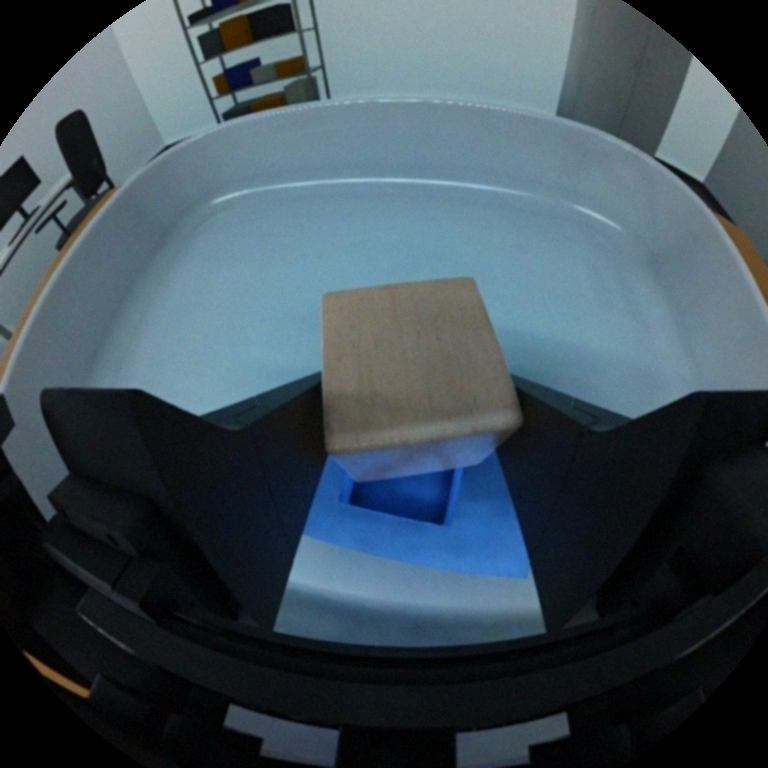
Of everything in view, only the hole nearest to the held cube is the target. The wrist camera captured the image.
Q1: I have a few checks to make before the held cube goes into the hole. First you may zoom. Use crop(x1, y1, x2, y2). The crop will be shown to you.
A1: crop(250, 290, 570, 610)
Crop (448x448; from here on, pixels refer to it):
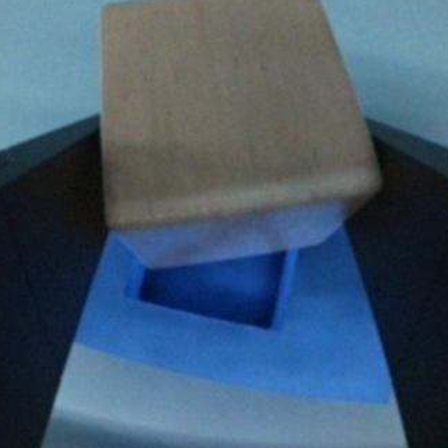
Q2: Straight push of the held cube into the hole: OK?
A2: Not yet. Tilt the held cube's rear end 3° down in the image, pivoting on its lower end. Turn it 21° clockwise, as seen from its rear end. Move the held cube 13 mm down in the image. Then push it straight in.
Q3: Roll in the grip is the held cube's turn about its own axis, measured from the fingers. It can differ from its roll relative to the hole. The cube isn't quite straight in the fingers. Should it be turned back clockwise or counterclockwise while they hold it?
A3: It should be turned back clockwise, 9 degrees.
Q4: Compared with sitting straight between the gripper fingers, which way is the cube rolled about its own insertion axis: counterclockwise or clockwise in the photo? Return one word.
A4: counterclockwise
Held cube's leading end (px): (222, 173)
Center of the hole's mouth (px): (219, 238)
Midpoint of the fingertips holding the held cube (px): (218, 134)
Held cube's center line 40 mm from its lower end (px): (227, 96)
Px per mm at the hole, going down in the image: 3.1
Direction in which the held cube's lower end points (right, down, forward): [0.05, 0.44, 0.90]
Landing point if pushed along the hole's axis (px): (222, 197)
